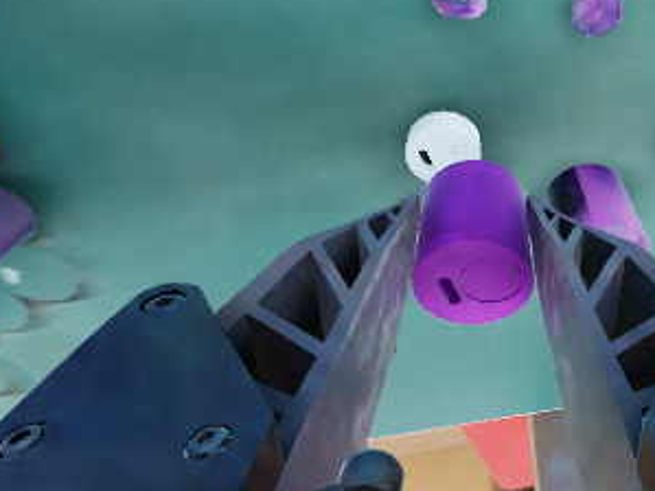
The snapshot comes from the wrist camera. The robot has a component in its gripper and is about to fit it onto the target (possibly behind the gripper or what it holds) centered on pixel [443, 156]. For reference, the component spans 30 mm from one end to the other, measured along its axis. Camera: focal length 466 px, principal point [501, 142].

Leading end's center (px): [473, 199]
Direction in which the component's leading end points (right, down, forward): [-0.05, -0.53, 0.84]
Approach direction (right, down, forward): [-0.06, -0.54, 0.84]
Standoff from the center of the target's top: 18 mm
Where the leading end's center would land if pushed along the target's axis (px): [472, 162]
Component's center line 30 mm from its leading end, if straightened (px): [475, 286]
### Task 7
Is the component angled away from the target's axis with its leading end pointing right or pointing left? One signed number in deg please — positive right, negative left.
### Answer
1
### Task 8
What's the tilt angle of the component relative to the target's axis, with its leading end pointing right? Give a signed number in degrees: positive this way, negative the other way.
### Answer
1
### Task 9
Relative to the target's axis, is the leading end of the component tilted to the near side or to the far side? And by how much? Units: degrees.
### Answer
0 degrees
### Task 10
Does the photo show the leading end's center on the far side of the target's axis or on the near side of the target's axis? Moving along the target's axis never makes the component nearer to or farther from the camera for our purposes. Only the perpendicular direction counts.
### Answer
Far side
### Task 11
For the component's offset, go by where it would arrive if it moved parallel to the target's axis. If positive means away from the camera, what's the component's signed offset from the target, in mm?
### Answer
+2 mm
